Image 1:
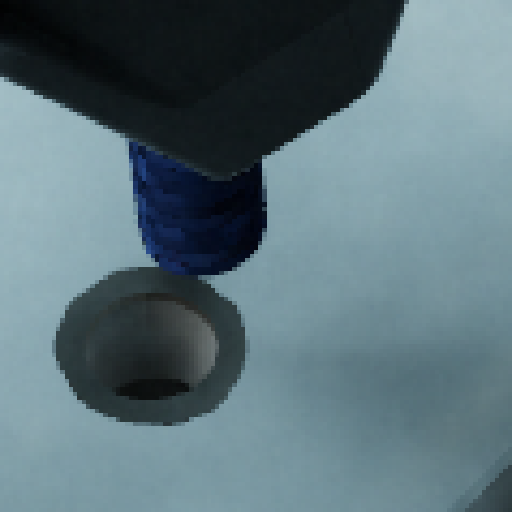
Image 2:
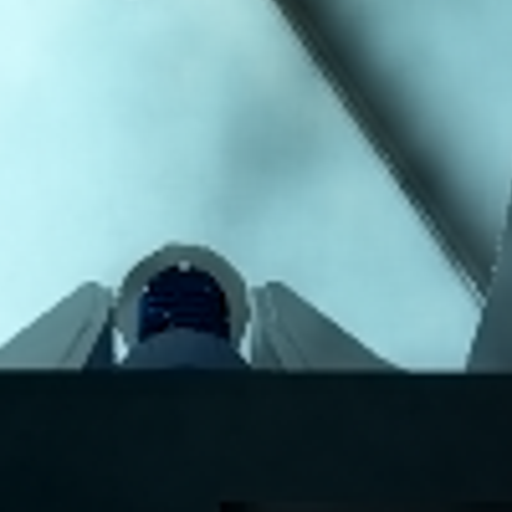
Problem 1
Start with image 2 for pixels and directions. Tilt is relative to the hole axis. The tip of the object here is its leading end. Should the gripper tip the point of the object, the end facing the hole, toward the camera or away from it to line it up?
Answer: Away from it
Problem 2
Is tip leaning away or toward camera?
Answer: toward
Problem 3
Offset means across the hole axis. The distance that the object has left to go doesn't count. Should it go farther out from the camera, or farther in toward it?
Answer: Farther out from the camera, 4 mm.
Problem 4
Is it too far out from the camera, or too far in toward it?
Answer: Too far in toward the camera, 4 mm.
